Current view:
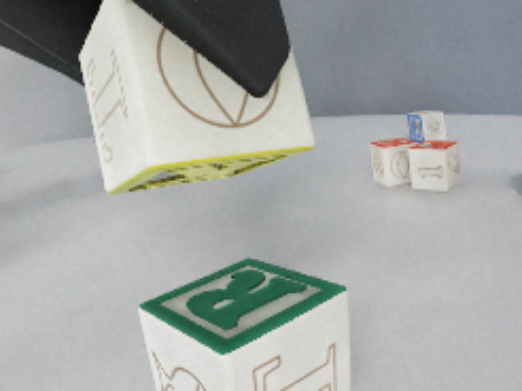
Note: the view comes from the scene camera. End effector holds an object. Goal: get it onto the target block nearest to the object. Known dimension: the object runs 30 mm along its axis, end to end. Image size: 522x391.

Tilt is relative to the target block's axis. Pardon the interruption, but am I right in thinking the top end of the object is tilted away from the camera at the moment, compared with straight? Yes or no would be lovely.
Yes
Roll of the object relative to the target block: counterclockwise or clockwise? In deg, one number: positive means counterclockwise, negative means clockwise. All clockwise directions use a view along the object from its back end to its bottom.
-8.5
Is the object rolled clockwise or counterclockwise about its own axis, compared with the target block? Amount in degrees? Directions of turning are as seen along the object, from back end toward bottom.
8.5° clockwise
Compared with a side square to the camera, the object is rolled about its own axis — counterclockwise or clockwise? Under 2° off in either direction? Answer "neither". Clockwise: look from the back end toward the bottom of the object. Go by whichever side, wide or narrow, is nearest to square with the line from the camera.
counterclockwise
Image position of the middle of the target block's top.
(238, 295)
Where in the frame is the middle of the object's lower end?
(204, 173)
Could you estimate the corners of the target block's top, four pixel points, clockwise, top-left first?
(134, 303), (248, 255), (350, 285), (222, 354)
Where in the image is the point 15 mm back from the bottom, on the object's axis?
(186, 92)
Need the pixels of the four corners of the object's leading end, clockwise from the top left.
(105, 196), (150, 169), (320, 148), (239, 176)
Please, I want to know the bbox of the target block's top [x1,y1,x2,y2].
[134, 255, 350, 354]
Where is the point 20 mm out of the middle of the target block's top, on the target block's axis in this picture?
(220, 192)
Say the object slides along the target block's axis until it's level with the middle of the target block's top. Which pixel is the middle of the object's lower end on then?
(227, 295)
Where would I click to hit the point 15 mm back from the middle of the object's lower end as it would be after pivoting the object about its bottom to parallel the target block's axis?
(185, 90)
